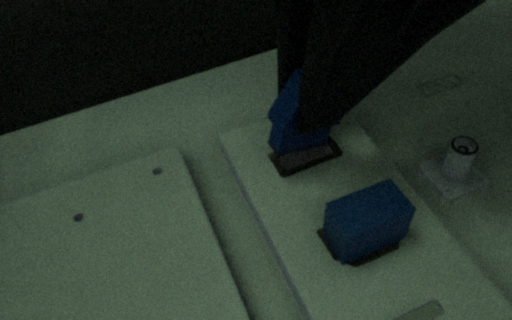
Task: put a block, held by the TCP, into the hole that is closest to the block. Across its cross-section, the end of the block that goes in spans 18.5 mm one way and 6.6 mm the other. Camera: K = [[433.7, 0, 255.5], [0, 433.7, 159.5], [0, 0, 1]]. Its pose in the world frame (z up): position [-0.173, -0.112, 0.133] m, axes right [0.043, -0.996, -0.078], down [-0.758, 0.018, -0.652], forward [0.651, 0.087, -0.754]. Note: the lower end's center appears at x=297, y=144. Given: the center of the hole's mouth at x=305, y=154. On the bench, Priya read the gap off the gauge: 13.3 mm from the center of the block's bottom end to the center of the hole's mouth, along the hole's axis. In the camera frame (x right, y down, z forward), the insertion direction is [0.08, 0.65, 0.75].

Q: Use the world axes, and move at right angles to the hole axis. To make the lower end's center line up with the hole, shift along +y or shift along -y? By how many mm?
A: 3 mm -y
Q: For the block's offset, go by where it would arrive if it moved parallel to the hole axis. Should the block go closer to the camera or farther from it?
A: Farther
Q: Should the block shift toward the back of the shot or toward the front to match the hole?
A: Toward the back
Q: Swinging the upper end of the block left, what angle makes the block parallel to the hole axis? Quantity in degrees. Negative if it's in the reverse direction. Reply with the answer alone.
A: 13
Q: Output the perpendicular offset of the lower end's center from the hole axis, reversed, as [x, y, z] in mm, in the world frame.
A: [7.3, -3.1, 0.0]
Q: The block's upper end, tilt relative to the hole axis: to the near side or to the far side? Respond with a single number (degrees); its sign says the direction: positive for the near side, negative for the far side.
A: -9
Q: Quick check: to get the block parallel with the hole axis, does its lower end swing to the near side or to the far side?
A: far side
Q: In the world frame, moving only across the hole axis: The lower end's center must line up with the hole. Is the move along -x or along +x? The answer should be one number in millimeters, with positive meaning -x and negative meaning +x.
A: -7
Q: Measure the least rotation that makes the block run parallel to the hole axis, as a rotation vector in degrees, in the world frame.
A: [-13, -9, 0]
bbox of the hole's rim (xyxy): [276, 138, 334, 171]
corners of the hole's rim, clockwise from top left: x=276, y=156, x=324, y=138, x=334, y=152, x=285, y=171
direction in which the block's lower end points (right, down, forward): [-0.16, 0.75, 0.65]
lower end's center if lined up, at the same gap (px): x=305, y=128
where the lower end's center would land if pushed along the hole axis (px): x=297, y=170
